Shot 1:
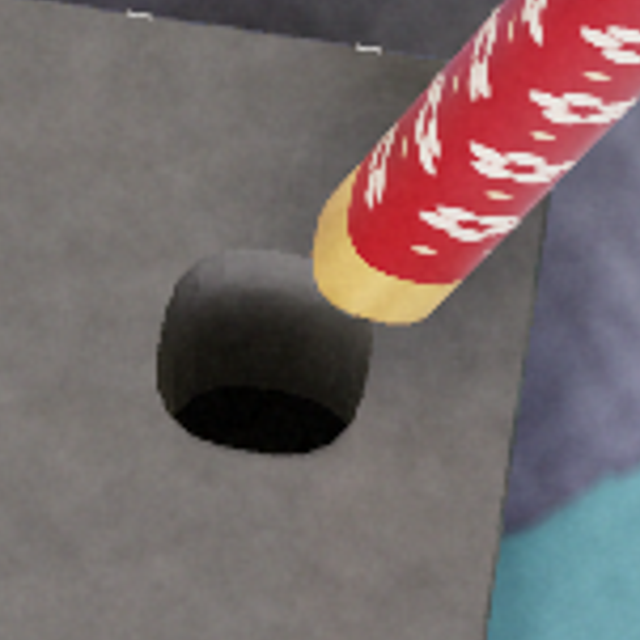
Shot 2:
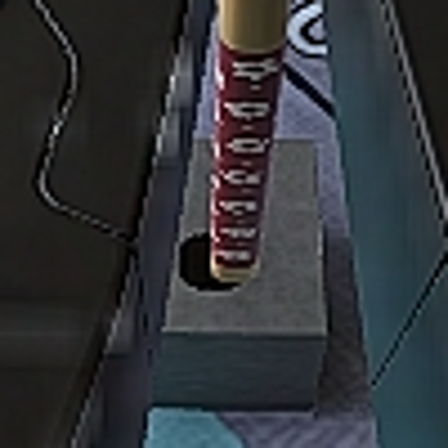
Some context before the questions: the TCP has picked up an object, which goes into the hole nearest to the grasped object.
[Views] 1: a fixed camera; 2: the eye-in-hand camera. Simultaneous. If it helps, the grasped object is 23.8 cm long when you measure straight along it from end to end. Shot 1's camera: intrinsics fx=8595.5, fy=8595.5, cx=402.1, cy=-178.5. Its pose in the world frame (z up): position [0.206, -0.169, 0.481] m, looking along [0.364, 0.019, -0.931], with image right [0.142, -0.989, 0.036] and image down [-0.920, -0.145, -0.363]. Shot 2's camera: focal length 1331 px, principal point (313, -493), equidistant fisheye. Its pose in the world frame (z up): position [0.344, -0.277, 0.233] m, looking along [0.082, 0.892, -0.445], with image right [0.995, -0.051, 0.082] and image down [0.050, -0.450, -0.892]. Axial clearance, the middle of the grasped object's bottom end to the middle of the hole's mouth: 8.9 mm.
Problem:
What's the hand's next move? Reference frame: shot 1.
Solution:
Tilt the object's back end 12° left, pivoting on its leading end. Shift the object 5.7 mm left and 3.0 mm closer to the camera. Then slide it straight in.
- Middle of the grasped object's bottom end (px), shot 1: (377, 258)
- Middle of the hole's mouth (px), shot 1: (264, 351)
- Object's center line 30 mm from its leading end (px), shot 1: (519, 105)
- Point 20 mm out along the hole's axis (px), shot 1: (272, 235)
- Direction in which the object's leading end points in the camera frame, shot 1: [-0.24, 0.31, 0.92]
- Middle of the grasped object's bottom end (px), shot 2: (234, 263)
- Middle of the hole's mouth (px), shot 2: (212, 262)
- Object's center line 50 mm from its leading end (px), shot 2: (243, 145)
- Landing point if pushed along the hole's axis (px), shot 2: (232, 289)
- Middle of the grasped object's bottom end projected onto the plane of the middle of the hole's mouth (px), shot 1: (372, 309)
